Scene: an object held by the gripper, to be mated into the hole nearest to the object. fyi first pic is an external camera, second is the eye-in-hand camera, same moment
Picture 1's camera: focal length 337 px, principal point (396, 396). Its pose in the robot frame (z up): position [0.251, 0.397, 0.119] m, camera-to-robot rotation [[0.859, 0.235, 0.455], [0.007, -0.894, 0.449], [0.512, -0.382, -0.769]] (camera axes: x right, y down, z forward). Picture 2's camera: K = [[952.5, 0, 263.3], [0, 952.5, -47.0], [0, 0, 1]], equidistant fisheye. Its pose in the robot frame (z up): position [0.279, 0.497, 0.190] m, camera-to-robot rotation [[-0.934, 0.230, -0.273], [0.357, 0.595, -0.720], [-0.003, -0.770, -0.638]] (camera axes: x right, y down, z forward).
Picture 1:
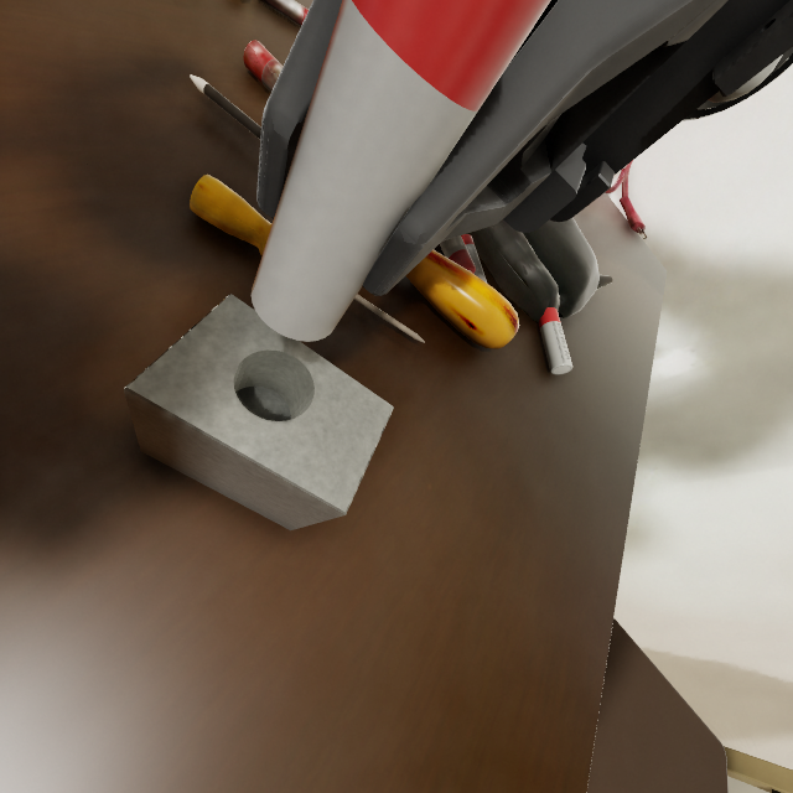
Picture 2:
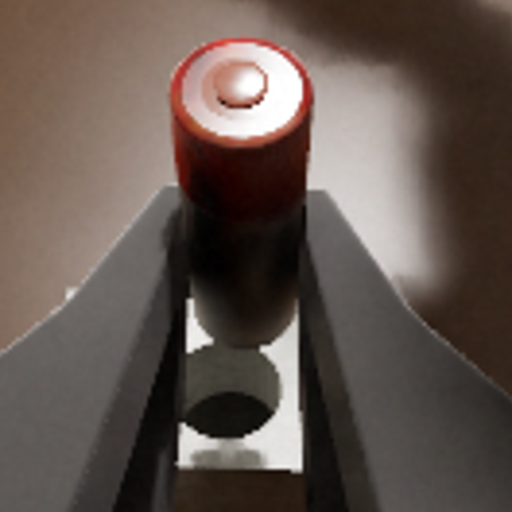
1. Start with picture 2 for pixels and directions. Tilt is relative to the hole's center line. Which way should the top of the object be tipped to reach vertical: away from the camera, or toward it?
away

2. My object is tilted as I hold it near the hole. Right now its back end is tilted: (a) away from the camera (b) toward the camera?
b

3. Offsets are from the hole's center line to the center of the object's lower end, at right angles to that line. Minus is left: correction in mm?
-3.5 mm

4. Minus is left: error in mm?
3.5 mm

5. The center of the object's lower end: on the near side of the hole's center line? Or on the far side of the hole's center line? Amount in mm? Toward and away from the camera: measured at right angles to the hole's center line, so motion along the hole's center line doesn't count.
0.3 mm to the far side

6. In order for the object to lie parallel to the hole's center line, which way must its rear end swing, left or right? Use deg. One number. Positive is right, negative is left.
0
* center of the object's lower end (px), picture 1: (295, 308)
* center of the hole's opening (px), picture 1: (276, 384)
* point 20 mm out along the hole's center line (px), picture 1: (302, 340)
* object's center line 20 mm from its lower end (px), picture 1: (344, 205)
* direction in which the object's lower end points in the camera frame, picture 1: [-0.52, 0.45, 0.73]
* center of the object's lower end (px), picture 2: (244, 305)
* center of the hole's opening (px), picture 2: (226, 388)
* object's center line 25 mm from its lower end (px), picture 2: (242, 215)
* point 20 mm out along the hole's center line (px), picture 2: (221, 332)
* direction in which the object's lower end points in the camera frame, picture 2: [-0.01, 0.72, 0.69]
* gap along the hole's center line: 27.2 mm
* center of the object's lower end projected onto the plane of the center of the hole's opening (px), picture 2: (247, 386)
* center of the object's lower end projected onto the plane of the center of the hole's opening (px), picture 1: (261, 377)
